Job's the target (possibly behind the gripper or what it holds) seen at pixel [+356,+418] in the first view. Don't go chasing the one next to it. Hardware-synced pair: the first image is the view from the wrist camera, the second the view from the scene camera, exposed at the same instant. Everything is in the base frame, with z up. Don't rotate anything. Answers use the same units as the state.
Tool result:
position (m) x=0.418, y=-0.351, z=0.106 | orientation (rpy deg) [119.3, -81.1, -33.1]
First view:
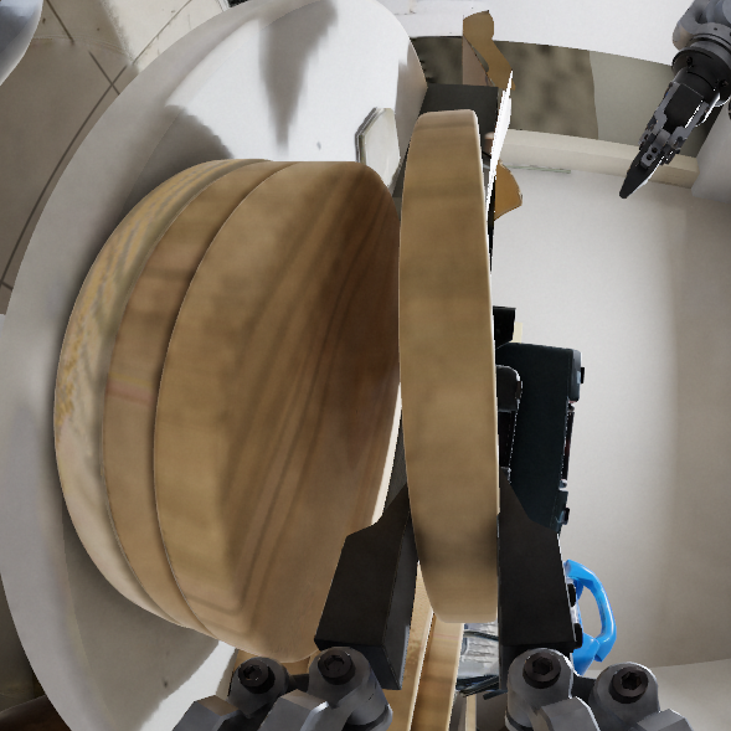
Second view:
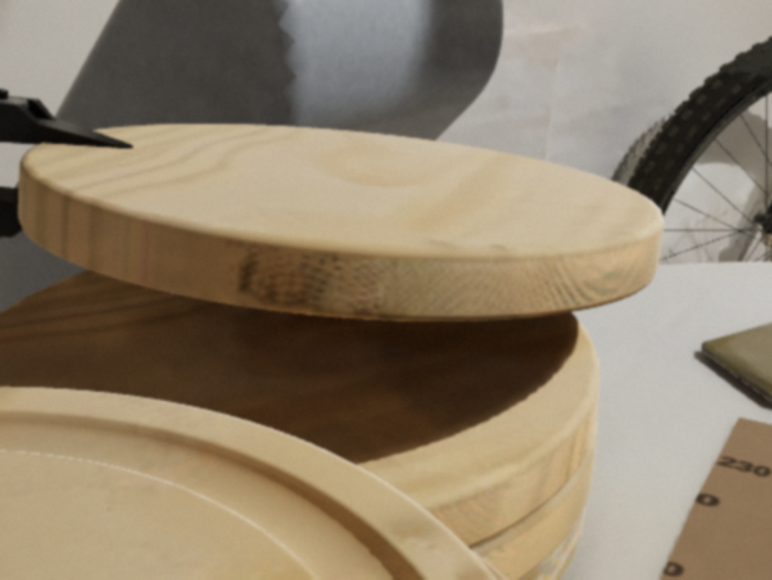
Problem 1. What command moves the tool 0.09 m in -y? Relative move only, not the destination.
x=0.000, y=-0.090, z=0.000
